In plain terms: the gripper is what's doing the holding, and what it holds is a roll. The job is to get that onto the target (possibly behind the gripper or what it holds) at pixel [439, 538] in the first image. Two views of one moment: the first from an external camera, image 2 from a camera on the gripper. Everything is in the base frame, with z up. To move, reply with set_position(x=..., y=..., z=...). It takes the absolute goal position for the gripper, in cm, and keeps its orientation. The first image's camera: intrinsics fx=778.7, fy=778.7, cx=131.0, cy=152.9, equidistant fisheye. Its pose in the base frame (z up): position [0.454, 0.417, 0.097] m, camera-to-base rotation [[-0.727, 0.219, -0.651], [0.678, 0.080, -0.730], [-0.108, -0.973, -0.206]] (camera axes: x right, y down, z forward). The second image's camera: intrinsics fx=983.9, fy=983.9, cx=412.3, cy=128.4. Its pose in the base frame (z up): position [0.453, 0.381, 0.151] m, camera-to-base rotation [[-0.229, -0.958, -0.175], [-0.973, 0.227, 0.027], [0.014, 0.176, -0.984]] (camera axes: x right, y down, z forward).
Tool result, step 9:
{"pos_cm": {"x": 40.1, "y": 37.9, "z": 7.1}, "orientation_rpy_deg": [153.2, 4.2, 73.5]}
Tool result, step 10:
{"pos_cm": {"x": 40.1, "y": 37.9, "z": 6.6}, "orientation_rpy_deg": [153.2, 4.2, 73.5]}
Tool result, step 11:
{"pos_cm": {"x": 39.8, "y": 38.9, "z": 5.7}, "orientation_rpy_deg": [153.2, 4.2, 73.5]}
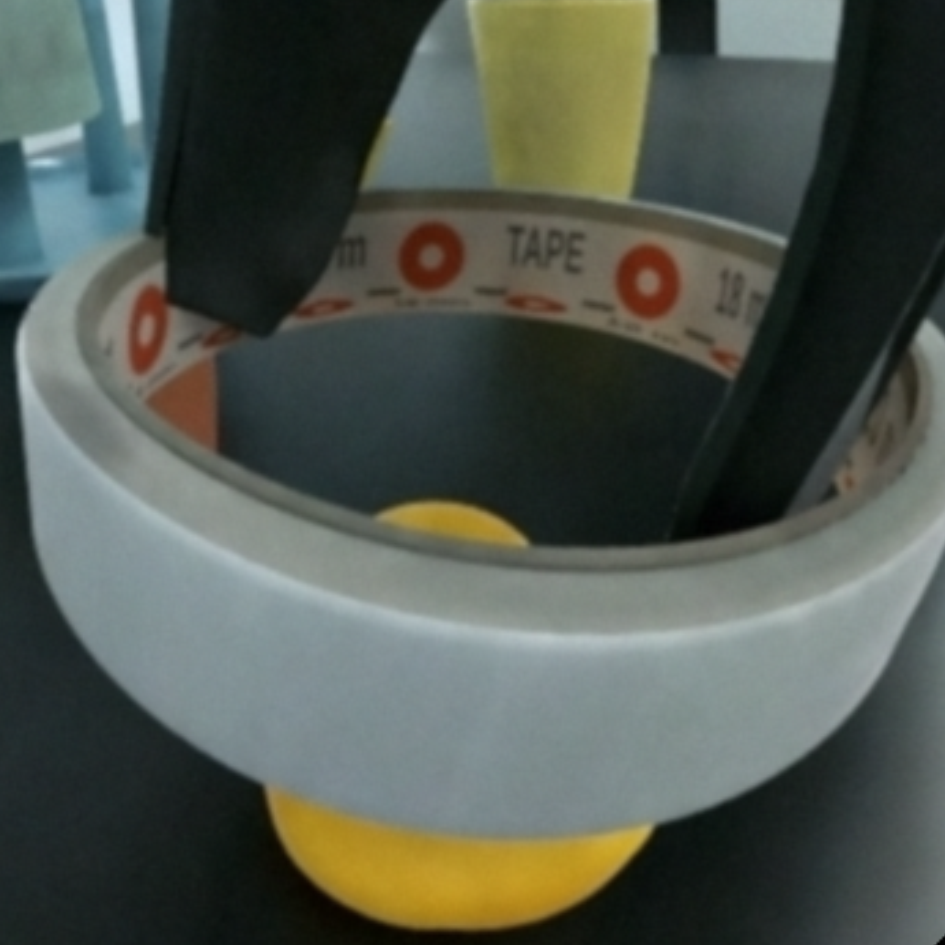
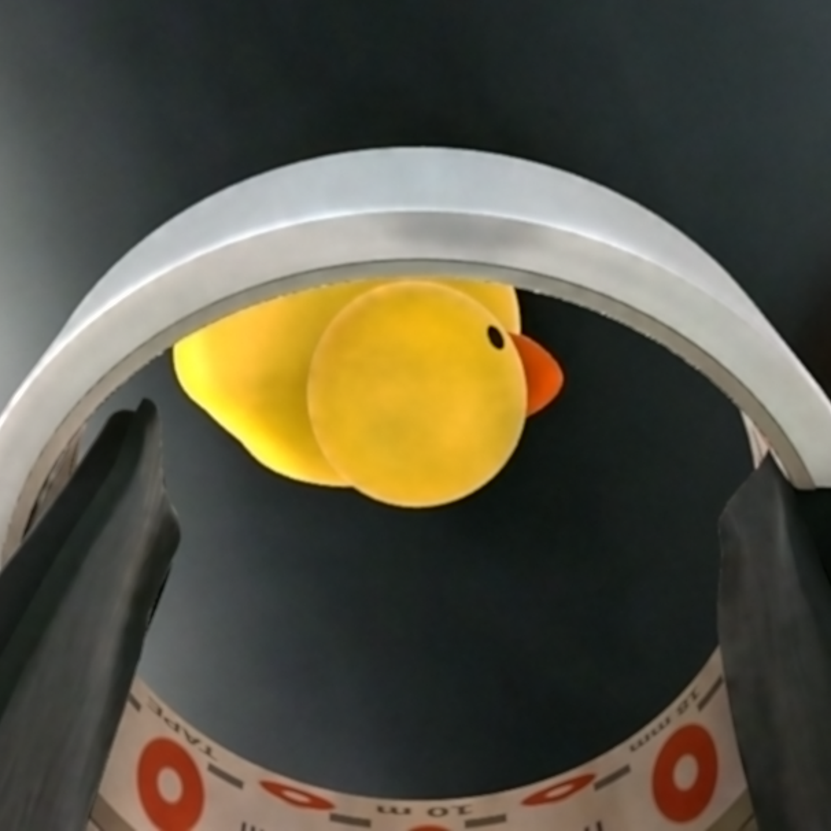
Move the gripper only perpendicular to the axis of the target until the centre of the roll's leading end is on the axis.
set_position(x=40.5, y=38.7, z=5.7)
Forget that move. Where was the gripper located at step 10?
{"x": 40.1, "y": 37.9, "z": 6.6}
